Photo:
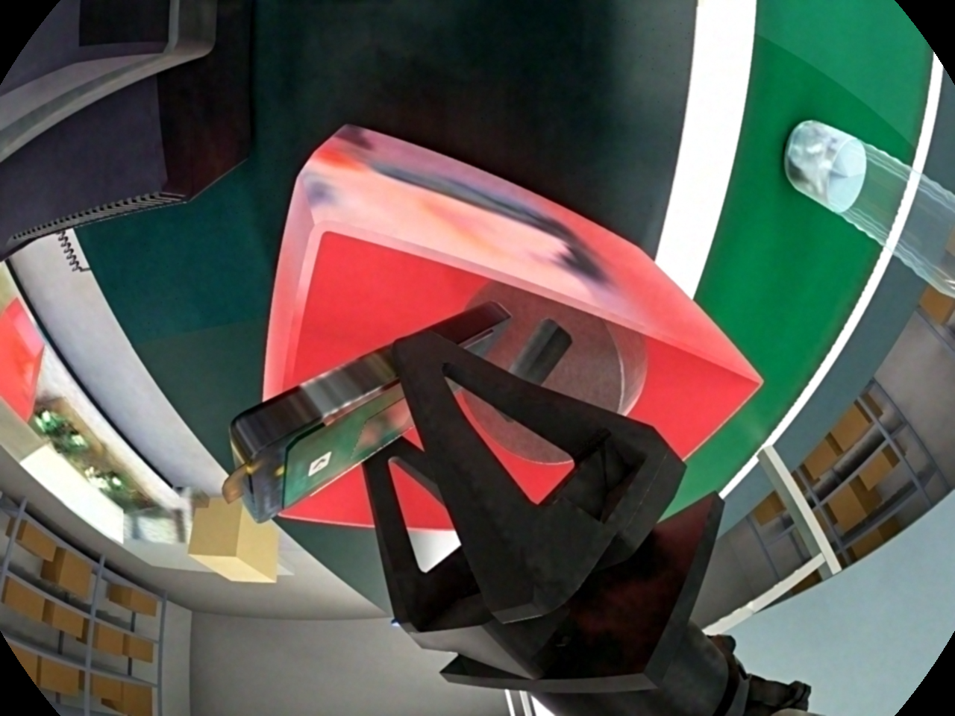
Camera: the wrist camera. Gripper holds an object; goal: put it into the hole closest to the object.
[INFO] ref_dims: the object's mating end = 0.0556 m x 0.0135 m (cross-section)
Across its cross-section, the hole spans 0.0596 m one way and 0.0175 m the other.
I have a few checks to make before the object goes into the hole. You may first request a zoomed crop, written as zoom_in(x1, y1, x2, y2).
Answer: zoom_in(70, 100, 660, 690)
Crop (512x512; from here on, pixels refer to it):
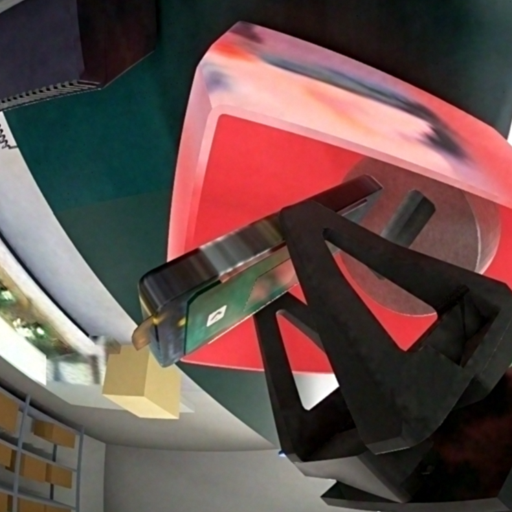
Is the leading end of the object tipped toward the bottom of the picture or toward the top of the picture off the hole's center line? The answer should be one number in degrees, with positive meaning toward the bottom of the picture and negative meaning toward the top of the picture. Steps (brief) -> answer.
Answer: Leading end at (352, 216)
50 mm back along its center line: (282, 256)
If it were straight, that would be at (275, 242)
The difference has a component of 15.7 px toward the bottom of the picture
At about 2.46 px/mm, that's 15.7 / 2.46 = 6.4 mm
Its tail end leans asin(6.4 / 50) = 7° that way, so its leading end points toward the top of the picture
So: -7
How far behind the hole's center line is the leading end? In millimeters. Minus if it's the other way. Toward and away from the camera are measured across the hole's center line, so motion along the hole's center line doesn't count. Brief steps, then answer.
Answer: Leading end at (352, 216), hole at (396, 237)
Gap along the axis ≈ 18.9 mm
Pushed straight in, it lands at (374, 209)
Its miss has a component of 9.6 px away from the viewer
Scale that way ≈ 1.46 px/mm
Offset = 9.6 / 1.46 = 6.6 mm
So: +6.6
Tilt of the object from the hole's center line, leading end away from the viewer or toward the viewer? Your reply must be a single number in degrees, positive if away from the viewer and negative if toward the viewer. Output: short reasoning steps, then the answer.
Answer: If it were straight, the object would be seen about 42° from end-on
It's seen about 41° from end-on
Its tail end leans 42 - 41 = 1° toward the viewer, so its leading end points away from the viewer
So: +1
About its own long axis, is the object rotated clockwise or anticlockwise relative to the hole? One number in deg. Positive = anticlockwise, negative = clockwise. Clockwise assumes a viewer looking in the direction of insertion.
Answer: -6
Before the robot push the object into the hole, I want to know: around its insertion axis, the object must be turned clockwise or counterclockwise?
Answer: Counterclockwise
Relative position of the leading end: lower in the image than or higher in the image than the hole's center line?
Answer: Higher
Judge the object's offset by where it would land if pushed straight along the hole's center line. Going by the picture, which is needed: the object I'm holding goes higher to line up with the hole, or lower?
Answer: lower
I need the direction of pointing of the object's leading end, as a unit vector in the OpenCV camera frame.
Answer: [0.57, -0.34, 0.75]
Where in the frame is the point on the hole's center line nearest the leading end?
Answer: (376, 247)
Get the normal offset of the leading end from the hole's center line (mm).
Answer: 20.3 mm
